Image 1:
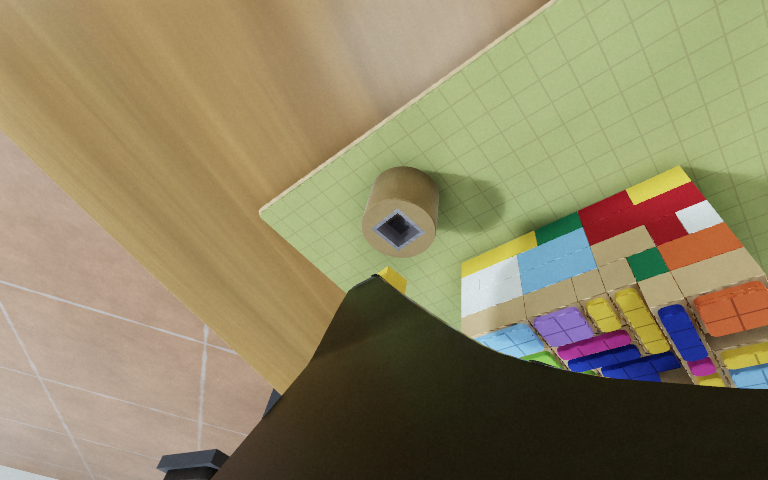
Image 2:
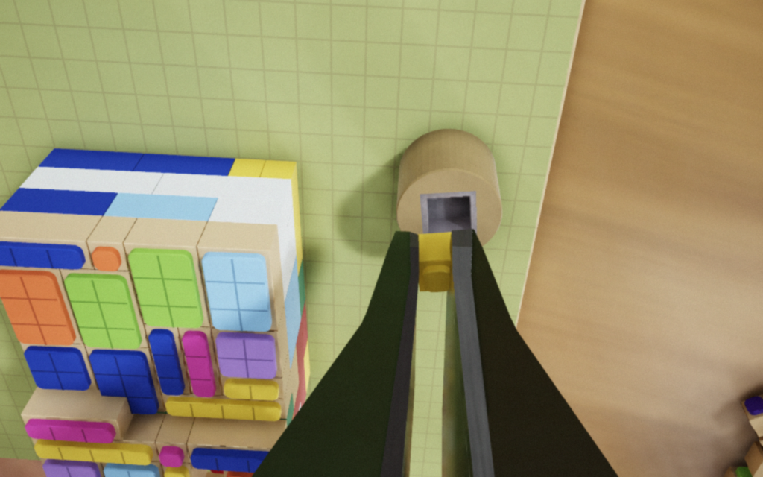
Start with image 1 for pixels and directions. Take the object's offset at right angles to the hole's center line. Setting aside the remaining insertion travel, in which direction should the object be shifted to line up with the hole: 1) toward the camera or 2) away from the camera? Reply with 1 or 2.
1

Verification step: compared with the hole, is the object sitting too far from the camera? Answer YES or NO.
YES

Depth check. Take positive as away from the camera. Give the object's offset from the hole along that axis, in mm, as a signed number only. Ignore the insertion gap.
+5
